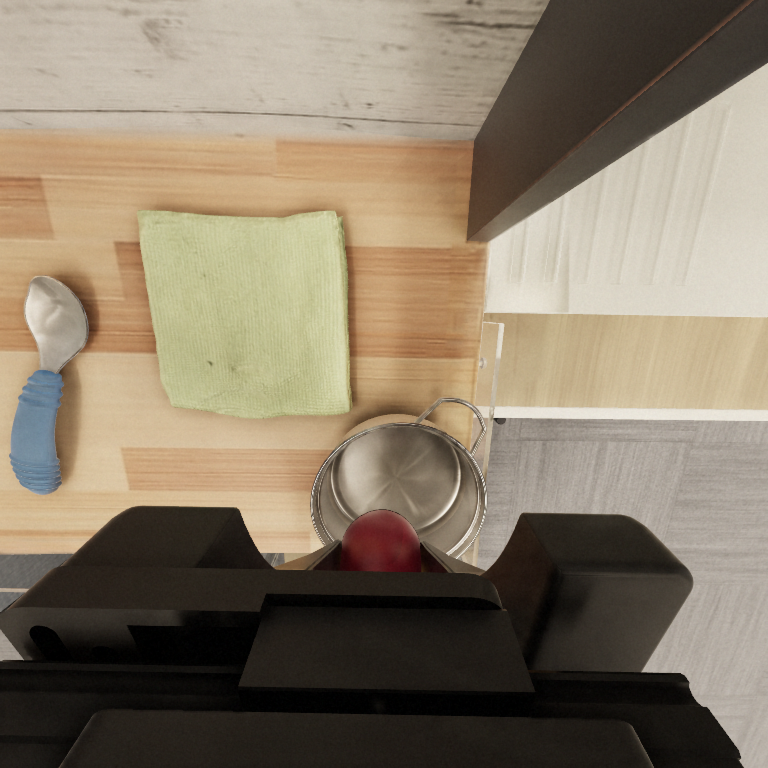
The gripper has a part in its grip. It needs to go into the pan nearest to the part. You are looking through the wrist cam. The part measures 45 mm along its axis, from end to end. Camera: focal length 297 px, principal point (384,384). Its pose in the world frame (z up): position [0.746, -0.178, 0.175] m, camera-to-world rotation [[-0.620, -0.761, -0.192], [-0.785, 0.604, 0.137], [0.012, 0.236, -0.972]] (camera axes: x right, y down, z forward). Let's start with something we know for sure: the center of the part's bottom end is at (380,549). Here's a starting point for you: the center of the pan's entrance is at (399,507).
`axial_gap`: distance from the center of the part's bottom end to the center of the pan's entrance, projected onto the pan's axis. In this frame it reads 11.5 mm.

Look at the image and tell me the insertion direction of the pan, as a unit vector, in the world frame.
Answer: [0.00, 0.00, -1.00]
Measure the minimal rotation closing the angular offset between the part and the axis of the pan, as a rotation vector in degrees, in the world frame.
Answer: [-8, -11, 0]
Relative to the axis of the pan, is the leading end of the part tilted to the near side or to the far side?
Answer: Far side
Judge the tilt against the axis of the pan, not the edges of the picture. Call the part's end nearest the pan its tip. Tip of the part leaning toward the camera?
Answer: No
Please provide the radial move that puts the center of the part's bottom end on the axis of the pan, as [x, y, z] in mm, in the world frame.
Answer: [6.5, -18.5, 0.0]
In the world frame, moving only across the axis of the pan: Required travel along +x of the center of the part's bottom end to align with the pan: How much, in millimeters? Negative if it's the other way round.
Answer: 6.5
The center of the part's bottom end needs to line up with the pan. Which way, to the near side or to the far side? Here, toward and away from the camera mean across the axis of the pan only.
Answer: Near side
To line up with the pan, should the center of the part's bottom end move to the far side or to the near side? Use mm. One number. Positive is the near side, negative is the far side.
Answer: 16.1
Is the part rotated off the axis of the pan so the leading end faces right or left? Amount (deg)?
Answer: 0°
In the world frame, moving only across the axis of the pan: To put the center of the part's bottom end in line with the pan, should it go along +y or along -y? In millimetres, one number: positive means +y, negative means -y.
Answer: -18.5
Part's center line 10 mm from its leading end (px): (380,560)
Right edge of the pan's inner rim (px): (485,503)
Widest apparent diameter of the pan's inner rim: 172 px
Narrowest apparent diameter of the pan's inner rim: 151 px
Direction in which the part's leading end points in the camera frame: [0.00, -0.01, 1.00]
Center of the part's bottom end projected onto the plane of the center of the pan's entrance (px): (380,533)
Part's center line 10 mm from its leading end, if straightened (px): (380,564)
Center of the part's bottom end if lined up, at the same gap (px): (400,521)
